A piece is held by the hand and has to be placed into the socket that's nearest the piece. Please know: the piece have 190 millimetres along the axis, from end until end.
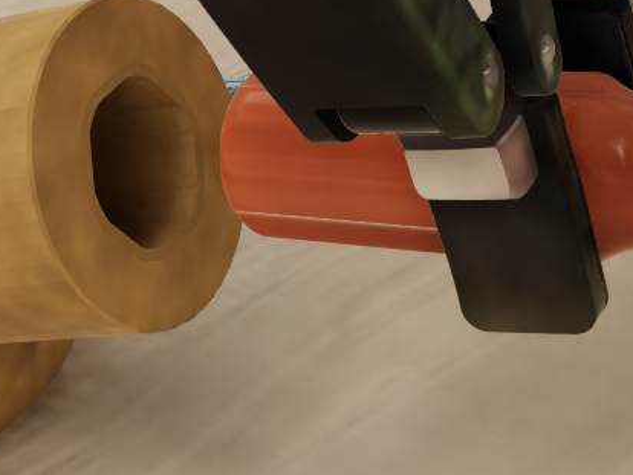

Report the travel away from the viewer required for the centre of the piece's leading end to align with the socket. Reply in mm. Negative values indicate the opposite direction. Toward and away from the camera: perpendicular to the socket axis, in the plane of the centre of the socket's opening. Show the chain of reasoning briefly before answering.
Leading end at (252, 148), socket at (145, 161)
Gap along the axis ≈ 23.6 mm
Pushed straight in, it lands at (145, 162)
Its miss has a component of 0.1 px toward the viewer
Scale that way ≈ 3.53 px/mm
Offset = 0.1 / 3.53 = 0.0 mm
Answer: 0.0
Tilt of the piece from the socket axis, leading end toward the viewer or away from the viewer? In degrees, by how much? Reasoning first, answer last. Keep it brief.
If it were straight, the piece would be seen about 54° from end-on
It's seen about 60° from end-on
Its rear end leans 60 - 54 = 6° away from the viewer, so its leading end points toward the viewer
Answer: 6° toward
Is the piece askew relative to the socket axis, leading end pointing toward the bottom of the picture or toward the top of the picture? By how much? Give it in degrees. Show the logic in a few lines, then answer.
Leading end at (252, 148)
50 mm back along its center line: (532, 166)
If it were straight, that would be at (515, 111)
The difference has a component of 56.4 px toward the bottom of the picture
At about 6.46 px/mm, that's 56.4 / 6.46 = 8.7 mm
Its rear end leans asin(8.7 / 50) = 10° that way, so its leading end points toward the top of the picture
Answer: 10° up
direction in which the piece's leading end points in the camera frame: [-0.84, -0.06, 0.54]
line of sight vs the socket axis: 51°
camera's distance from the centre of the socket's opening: 34.1 cm
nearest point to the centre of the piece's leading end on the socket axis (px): (252, 147)
